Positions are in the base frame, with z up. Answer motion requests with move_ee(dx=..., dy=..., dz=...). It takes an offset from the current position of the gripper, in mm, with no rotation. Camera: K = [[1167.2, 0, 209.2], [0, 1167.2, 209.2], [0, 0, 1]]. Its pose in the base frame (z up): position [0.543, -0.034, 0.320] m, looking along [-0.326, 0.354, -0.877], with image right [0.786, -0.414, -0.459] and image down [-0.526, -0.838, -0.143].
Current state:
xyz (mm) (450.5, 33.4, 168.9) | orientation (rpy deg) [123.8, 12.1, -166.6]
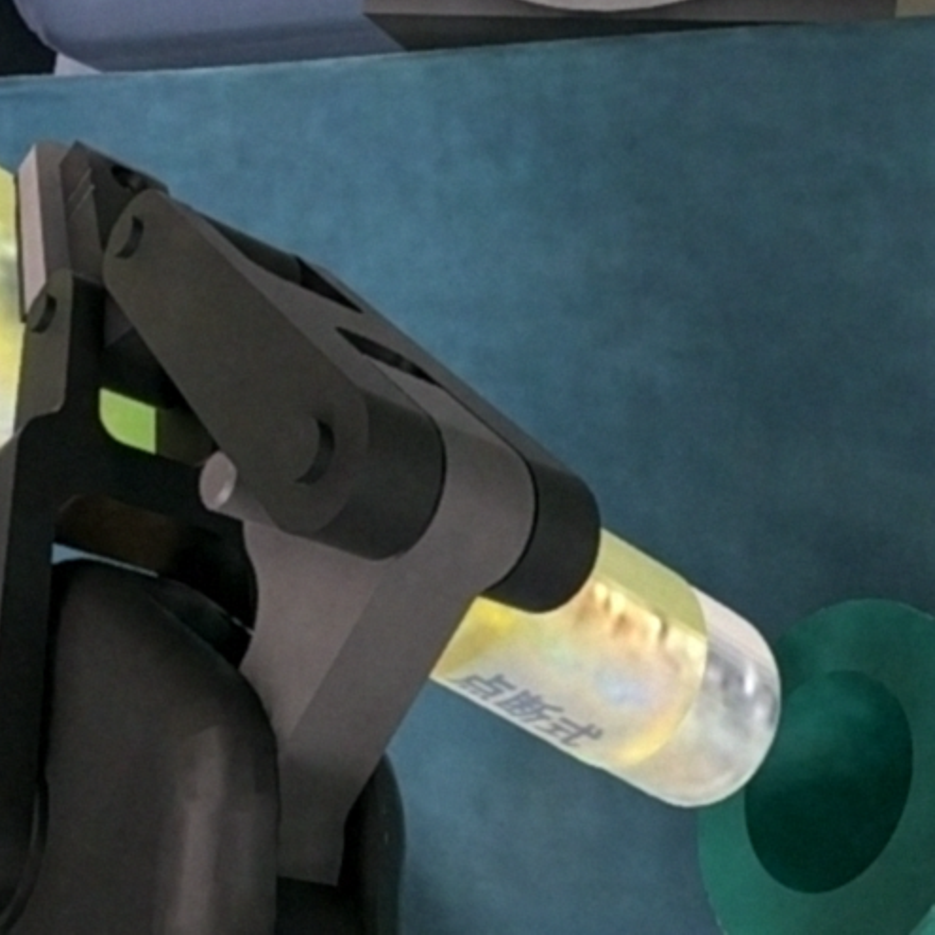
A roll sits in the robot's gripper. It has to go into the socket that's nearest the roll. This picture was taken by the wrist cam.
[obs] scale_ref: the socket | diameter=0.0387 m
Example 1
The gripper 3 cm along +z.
move_ee(dx=0.0, dy=0.0, dz=30.0)
